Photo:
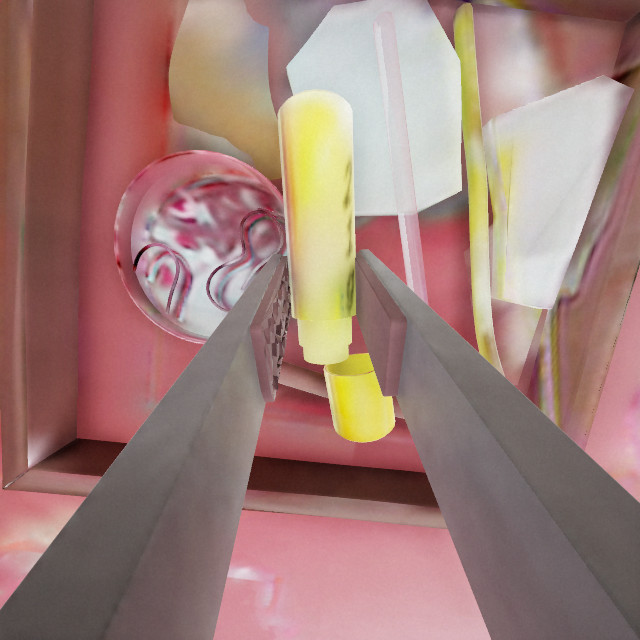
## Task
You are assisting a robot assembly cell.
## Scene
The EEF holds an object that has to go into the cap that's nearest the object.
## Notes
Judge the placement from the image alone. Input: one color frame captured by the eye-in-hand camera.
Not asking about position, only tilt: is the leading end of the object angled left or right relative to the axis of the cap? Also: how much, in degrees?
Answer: left, 7 degrees
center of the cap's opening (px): [354, 364]
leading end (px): [326, 356]
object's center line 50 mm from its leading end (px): [319, 219]
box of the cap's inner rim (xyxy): [327, 354, 382, 375]
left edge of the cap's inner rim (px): [327, 368]
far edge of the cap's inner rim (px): [351, 355]
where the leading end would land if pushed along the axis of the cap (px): [328, 367]
